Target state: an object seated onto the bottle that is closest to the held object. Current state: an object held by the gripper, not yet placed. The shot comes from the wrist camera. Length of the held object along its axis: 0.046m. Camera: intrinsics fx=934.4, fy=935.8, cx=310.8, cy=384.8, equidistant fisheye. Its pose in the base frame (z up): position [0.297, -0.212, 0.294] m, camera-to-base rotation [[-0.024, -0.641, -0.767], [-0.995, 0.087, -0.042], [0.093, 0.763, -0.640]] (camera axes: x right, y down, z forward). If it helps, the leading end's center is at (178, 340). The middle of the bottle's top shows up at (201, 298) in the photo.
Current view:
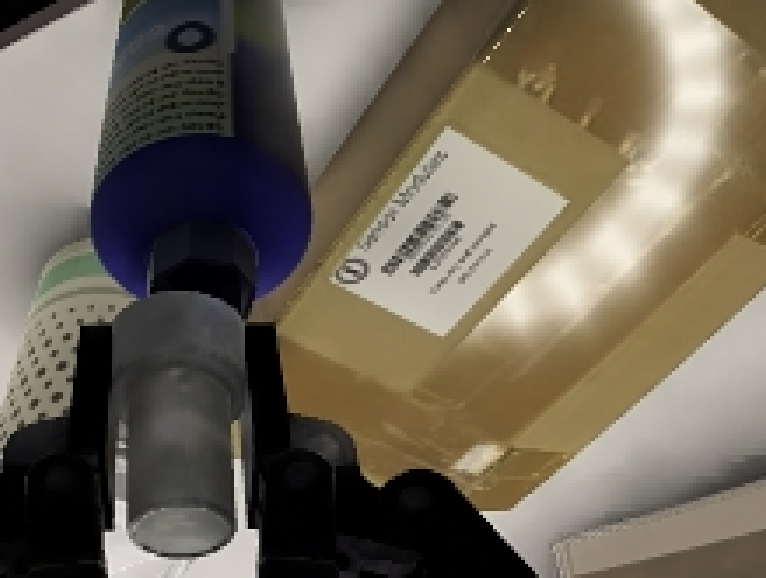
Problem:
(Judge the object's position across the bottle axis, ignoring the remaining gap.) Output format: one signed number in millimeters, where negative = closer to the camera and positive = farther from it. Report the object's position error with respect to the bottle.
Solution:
2.5

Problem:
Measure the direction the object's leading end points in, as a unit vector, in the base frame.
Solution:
[0.00, 0.01, -1.00]

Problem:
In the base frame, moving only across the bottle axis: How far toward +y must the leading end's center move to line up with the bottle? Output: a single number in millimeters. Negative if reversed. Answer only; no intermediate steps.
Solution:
-5.2

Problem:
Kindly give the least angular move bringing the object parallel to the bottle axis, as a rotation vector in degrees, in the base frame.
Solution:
[-1, 0, 0]

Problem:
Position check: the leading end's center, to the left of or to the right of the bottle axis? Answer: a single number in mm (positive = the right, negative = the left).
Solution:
-5.0

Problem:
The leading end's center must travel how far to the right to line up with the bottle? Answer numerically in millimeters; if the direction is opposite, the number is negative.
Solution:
5.0

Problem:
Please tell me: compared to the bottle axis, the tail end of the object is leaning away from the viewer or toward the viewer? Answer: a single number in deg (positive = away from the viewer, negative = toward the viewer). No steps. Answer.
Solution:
0

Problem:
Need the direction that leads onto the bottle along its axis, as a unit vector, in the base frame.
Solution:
[0.00, 0.00, -1.00]

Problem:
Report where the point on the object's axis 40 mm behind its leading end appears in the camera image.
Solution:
(181, 506)

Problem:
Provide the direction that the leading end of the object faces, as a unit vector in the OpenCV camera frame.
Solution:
[-0.10, -0.76, 0.64]

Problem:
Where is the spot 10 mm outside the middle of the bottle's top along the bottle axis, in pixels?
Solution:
(202, 333)

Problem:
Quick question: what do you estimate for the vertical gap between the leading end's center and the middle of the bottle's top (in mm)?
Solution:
9.5 mm

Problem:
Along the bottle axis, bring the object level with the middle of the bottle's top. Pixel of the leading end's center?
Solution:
(178, 307)

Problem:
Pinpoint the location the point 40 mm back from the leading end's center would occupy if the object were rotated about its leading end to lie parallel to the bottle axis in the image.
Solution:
(179, 507)

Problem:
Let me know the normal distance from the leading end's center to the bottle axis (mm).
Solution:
5.6 mm
